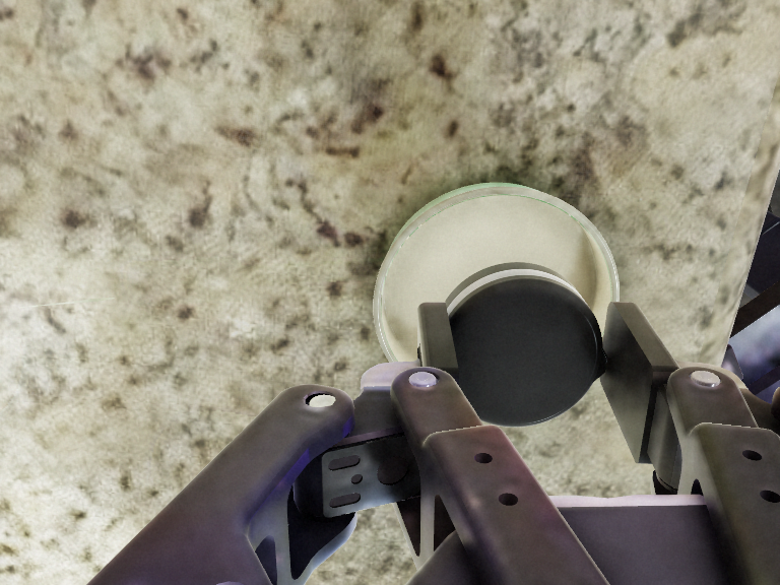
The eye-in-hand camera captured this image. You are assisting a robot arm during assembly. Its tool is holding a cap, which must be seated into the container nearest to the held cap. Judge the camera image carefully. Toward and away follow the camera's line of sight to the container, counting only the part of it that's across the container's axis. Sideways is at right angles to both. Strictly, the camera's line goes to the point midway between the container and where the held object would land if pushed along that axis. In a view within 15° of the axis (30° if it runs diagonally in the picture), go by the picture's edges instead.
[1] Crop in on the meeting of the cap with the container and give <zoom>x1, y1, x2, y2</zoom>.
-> <zoom>240, 80, 650, 490</zoom>
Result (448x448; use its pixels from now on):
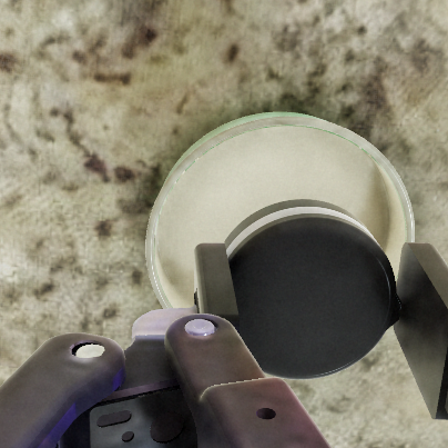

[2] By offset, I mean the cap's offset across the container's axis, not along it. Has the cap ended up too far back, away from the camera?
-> No

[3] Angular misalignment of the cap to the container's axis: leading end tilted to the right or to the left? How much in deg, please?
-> left, 1 deg

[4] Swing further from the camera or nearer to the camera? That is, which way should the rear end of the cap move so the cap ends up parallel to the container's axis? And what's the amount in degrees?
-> 0 deg

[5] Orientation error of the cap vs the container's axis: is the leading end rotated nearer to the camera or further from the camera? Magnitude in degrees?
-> 0 deg
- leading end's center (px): (296, 278)
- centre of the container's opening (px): (280, 250)
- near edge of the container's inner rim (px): (235, 135)
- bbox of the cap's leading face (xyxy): [212, 198, 380, 351]
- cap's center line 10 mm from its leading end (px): (304, 297)
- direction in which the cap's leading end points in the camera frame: [-0.02, -0.37, 0.93]
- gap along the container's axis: 29.0 mm
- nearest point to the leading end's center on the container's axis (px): (299, 298)
